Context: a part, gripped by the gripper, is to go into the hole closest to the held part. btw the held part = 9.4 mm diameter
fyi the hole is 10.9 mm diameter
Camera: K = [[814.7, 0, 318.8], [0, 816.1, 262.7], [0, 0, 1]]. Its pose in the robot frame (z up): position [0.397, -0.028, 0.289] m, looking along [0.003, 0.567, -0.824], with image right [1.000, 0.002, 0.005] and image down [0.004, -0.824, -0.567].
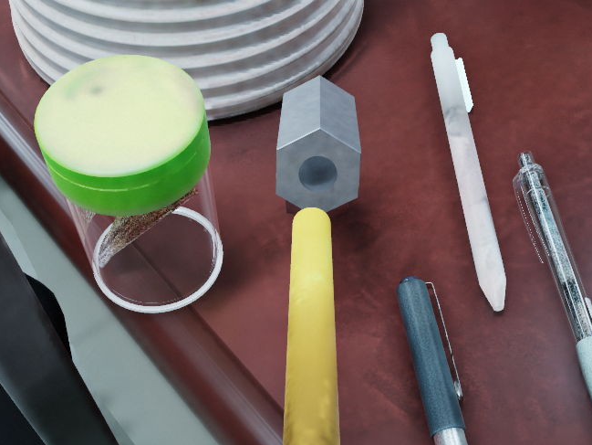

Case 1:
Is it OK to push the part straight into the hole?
No. Shift the part 1.5 mm right. Then push it straight in.

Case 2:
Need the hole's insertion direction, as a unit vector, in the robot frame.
[0.00, 0.89, -0.45]

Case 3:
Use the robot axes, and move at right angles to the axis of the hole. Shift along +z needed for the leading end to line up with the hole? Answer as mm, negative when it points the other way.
0.0

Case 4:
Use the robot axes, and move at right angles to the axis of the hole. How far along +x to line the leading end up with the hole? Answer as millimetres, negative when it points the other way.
1.5

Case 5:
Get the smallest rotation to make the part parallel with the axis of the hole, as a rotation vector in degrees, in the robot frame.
[-1, 0, 0]

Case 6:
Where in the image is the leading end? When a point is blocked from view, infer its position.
(311, 224)

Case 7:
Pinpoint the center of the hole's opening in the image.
(317, 174)

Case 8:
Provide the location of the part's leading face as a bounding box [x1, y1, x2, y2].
[292, 207, 330, 241]

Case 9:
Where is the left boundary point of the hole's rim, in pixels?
(298, 174)

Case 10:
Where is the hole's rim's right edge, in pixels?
(337, 174)

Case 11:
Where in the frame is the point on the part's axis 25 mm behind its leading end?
(311, 276)

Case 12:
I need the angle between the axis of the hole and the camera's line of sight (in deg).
22

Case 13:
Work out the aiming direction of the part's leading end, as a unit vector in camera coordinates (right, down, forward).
[-0.01, -0.50, 0.87]

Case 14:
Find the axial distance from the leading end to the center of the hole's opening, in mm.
32.2

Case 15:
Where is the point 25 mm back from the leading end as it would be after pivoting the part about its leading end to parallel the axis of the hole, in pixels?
(310, 274)

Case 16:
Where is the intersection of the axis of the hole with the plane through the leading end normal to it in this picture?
(317, 224)

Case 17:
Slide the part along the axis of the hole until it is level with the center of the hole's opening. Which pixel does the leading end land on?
(312, 174)
